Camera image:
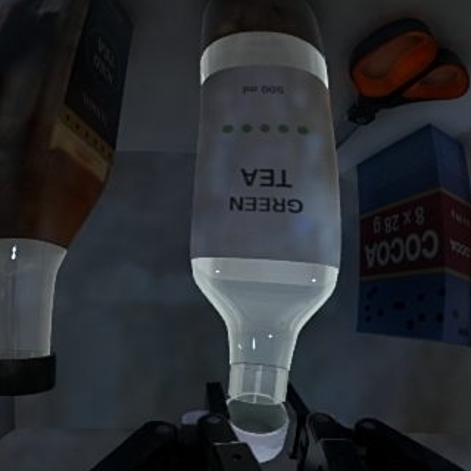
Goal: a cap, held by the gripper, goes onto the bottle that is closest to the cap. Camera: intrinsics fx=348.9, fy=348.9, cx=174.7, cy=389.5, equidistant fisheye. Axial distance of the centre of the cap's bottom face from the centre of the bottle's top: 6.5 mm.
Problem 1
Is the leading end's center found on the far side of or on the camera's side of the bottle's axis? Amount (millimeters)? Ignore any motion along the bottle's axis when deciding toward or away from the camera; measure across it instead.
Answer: Hard to tell from this view: somewhere between 12.0 mm to the camera's side and 3.0 mm to the far side. I'd look again from closer, or from another side.

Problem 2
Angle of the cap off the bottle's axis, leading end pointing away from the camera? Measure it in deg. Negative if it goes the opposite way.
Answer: -25

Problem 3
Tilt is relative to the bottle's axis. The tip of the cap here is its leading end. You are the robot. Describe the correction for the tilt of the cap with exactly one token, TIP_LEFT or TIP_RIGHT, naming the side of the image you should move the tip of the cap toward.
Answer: TIP_LEFT

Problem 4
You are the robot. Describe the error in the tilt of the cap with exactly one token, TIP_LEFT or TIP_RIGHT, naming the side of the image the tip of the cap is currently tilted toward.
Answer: TIP_RIGHT
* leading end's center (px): (256, 412)
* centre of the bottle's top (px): (256, 398)
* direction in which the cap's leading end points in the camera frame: [-0.01, -0.81, -0.58]
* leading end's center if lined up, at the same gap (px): (254, 412)
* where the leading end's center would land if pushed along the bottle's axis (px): (257, 398)
